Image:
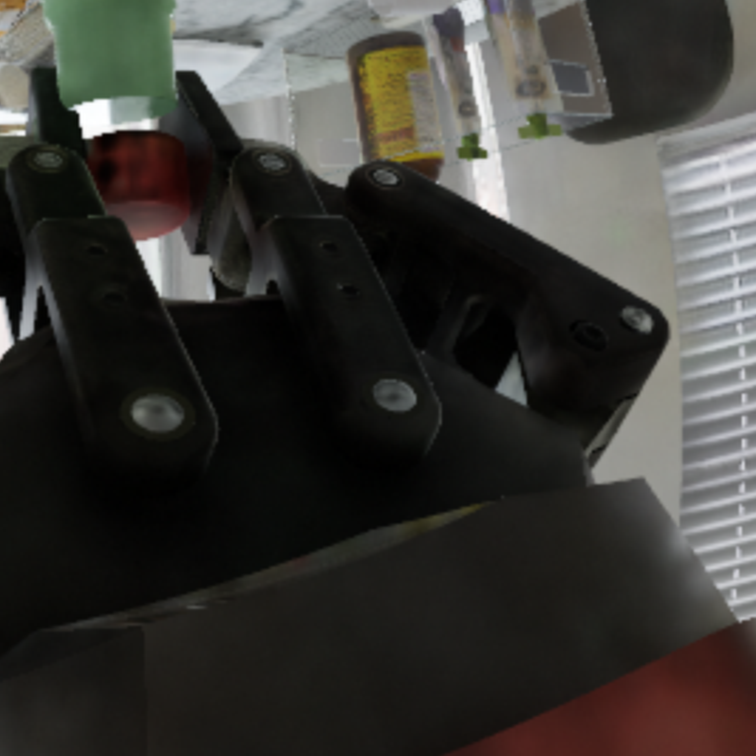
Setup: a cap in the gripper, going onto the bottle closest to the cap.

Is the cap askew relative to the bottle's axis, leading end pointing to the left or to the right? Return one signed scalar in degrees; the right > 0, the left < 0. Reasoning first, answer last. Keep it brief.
Leading end at [122, 158]
10 mm back along its center line: [127, 206]
If it were straight, that would be at [126, 210]
The difference has a component of 1.1 px to the right
At about 5.42 px/mm, that's 1.1 / 5.42 = 0.2 mm
Its tail end leans asin(0.2 / 10) = 1° that way, so its leading end points to the left
Answer: -1

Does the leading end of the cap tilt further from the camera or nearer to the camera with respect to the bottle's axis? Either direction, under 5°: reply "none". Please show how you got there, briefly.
If it were straight, the cap would be seen about 80° from end-on
It's seen about 64° from end-on
Its tail end leans 80 - 64 = 16° nearer to the camera, so its leading end points further from the camera
Answer: Further
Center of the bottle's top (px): [119, 112]
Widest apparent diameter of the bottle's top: 118 px
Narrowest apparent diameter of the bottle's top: 27 px
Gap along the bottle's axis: 7.4 mm
